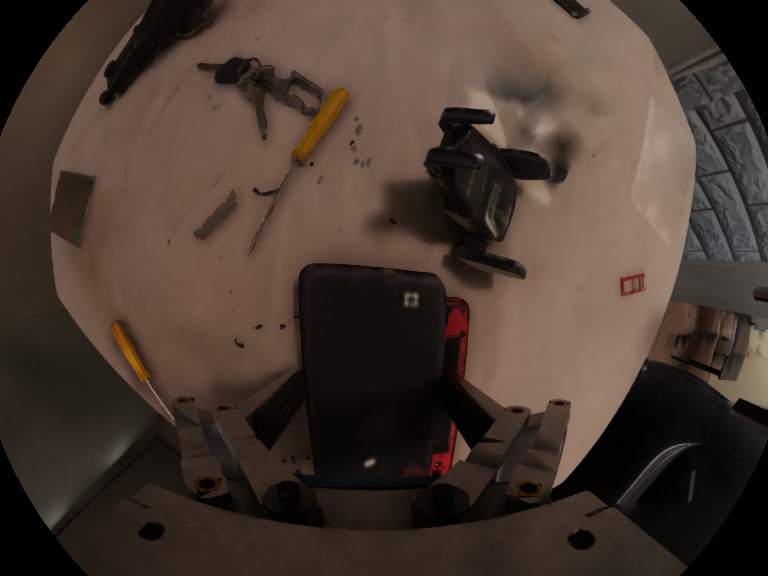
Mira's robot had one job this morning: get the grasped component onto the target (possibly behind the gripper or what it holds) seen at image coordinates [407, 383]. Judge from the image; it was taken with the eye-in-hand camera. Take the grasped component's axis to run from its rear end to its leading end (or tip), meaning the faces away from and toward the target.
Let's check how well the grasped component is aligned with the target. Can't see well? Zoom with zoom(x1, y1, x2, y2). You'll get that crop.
zoom(220, 256, 540, 576)
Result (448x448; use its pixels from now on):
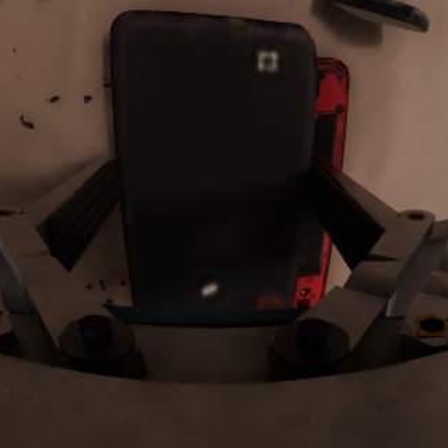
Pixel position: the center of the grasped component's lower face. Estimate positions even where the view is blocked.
[212, 208]
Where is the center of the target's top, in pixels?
[262, 178]
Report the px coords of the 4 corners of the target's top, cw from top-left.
[179, 63], [347, 63], [327, 265], [186, 270]
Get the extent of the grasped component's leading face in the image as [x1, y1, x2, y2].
[110, 10, 320, 335]
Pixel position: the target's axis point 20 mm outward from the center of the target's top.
[267, 198]
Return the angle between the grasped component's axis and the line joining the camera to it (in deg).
29.5
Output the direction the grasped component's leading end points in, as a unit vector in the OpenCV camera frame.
[-0.02, -0.10, 0.99]
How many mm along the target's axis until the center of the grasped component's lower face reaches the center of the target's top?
14 mm
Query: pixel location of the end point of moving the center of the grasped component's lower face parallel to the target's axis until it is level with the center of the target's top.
[212, 194]
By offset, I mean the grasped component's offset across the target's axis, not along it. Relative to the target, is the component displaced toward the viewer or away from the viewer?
Away from the viewer
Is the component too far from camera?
Yes
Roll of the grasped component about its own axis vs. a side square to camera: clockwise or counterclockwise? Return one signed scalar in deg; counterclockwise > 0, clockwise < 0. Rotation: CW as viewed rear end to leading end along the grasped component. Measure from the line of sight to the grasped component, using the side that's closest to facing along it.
1.4
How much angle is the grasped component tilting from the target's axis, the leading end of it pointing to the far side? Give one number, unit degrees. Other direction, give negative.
-0.1
